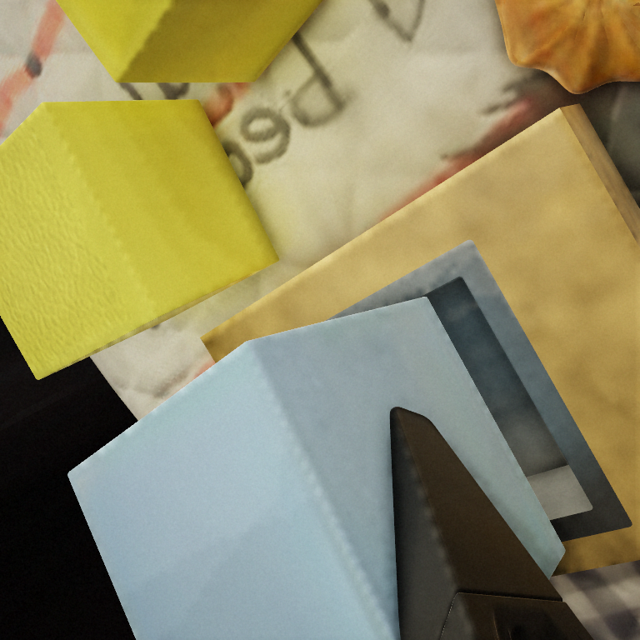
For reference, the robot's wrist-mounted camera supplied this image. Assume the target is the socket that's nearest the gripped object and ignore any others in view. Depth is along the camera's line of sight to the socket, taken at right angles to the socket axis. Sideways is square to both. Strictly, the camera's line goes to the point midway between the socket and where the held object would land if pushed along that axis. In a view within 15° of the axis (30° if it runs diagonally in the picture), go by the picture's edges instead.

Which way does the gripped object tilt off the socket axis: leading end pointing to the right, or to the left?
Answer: right
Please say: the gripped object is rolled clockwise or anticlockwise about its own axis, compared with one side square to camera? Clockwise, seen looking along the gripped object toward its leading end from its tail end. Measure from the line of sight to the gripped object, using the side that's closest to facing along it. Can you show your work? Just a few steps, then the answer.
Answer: Across its leading end, its midline runs from [334, 355] to [454, 583]
Square to the camera, that would run from [324, 362] to [466, 579]
So it's rolled about 7° clockwise
Answer: clockwise
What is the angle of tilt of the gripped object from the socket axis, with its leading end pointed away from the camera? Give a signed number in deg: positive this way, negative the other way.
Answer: 5
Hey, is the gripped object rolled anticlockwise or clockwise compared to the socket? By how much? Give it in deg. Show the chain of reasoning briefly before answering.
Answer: Across its leading end, its midline runs from [334, 355] to [454, 583]
Matched to the socket, that would run from [341, 351] to [445, 586]
So it's rolled about 5° anticlockwise
Answer: 5° anticlockwise
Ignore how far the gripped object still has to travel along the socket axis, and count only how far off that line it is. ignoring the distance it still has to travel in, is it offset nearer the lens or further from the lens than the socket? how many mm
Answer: further from the lens, 5.1 mm
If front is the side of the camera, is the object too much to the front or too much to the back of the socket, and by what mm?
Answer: Too much to the back, 5.1 mm.
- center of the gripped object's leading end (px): [391, 465]
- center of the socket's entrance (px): [417, 435]
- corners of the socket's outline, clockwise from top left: [270, 375], [460, 275], [598, 508], [384, 560]
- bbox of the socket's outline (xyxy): [270, 275, 598, 560]
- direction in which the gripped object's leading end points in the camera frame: [0.58, -0.13, 0.80]
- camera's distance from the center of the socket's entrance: 15.8 cm
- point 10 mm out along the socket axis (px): [404, 455]
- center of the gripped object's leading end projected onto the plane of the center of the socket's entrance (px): [404, 445]
